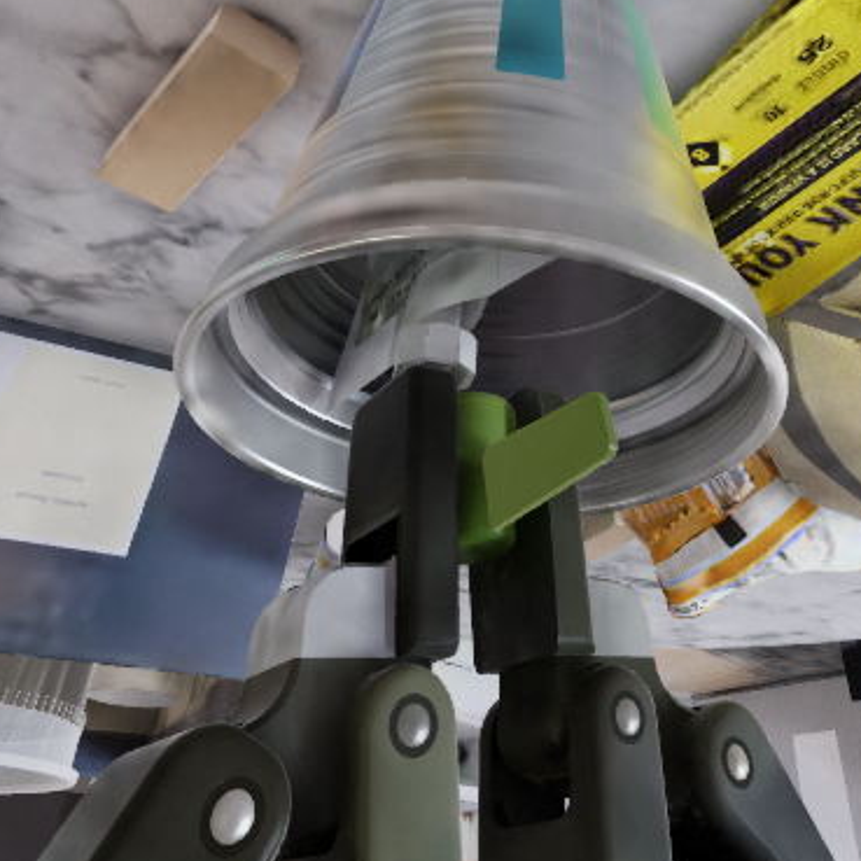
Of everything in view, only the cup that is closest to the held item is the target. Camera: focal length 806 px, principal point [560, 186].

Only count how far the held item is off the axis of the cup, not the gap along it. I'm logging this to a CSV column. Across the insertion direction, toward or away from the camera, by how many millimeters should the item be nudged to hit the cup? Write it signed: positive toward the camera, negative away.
-5.7
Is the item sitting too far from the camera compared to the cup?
No
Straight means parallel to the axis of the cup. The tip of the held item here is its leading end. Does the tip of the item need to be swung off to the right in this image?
Yes.
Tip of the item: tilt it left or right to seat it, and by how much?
Right by 10°
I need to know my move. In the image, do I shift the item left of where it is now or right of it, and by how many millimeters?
Right of it, 4.8 mm
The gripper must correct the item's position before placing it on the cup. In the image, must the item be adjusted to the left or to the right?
To the right
